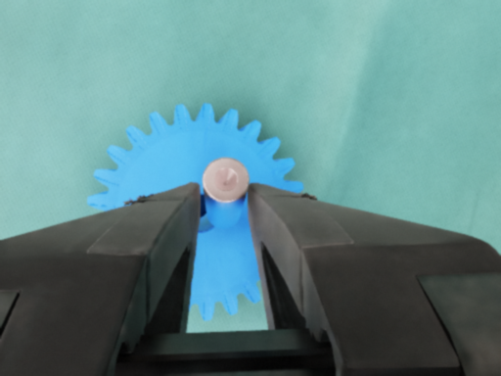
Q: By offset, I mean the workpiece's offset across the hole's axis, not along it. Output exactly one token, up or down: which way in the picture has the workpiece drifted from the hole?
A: up
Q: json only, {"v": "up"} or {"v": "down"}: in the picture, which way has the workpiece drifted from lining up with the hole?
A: {"v": "up"}
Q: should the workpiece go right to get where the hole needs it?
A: no
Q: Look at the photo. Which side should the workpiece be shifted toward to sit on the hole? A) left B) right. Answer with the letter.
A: A
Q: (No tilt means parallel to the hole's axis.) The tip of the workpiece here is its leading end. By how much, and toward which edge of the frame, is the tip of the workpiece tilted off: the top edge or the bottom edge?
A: 14.5° toward the bottom edge
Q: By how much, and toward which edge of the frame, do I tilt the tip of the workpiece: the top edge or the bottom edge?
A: 14.5° toward the top edge
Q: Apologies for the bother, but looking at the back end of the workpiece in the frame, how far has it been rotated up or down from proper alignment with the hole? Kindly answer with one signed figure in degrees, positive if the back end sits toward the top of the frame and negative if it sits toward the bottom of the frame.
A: +14.5°
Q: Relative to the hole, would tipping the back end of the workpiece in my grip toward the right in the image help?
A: Yes
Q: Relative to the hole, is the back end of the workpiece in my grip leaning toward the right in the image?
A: No
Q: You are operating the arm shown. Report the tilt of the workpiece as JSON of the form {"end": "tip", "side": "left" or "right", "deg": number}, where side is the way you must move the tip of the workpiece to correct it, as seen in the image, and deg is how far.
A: {"end": "tip", "side": "left", "deg": 5.4}
